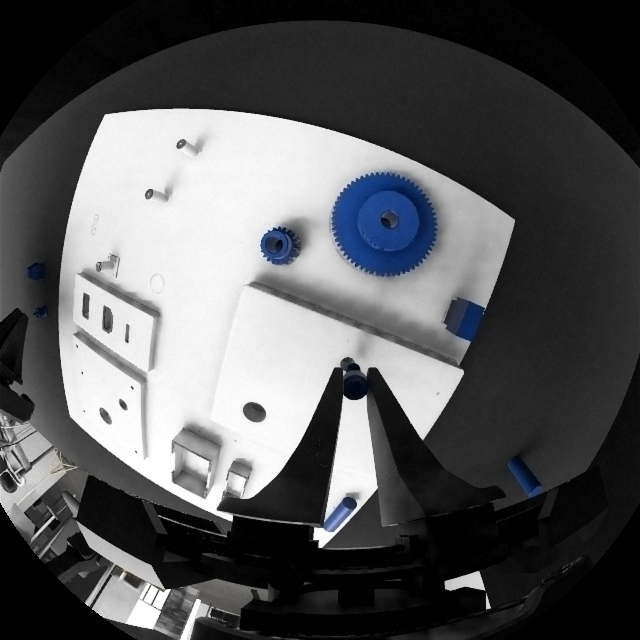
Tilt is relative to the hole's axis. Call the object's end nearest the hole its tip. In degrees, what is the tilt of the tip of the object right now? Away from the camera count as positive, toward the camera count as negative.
+6°

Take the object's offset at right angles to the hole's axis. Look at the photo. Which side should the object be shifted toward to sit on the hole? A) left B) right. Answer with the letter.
A
